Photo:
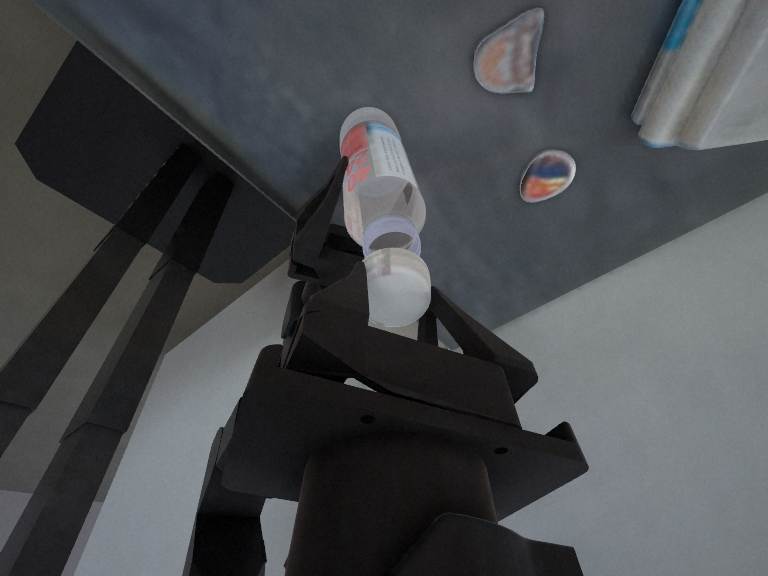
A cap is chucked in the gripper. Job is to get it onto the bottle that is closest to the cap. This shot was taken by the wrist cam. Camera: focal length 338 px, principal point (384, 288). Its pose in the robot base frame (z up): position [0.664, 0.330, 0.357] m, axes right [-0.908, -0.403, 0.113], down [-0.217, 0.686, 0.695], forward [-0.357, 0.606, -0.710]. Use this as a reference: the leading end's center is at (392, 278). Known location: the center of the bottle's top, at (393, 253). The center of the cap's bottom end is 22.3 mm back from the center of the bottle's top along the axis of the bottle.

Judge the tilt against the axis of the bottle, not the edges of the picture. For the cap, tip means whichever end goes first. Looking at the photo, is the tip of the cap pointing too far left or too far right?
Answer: It's pointing too far right.
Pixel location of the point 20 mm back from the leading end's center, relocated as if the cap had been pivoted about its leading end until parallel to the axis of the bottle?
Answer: (397, 304)
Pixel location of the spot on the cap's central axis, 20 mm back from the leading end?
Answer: (393, 300)
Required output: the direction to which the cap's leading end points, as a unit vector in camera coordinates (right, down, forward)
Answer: [0.01, -0.60, 0.80]
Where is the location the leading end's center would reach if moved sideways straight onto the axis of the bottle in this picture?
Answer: (398, 278)
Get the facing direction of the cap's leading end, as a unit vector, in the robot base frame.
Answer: [-0.16, 0.07, -0.98]
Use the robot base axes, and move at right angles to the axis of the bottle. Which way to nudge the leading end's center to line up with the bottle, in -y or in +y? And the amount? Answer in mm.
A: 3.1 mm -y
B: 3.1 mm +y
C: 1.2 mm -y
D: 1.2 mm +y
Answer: C
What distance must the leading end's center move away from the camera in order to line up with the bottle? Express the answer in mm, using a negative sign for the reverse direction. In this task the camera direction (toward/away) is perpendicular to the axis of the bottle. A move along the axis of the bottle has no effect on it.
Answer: 0.7
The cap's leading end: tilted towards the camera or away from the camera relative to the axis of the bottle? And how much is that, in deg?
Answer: Away, 8.8 deg
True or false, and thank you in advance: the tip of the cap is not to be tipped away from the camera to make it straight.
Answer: True
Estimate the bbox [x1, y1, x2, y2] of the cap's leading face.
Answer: [356, 246, 429, 306]
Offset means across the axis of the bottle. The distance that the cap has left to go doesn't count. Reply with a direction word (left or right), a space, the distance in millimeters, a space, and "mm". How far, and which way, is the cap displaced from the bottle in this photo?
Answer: left 3.2 mm
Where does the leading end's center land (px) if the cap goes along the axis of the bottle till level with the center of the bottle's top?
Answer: (387, 254)
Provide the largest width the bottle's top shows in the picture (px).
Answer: 56 px
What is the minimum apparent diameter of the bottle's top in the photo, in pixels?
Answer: 44 px
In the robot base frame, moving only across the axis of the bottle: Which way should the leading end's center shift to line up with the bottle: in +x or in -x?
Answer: -x
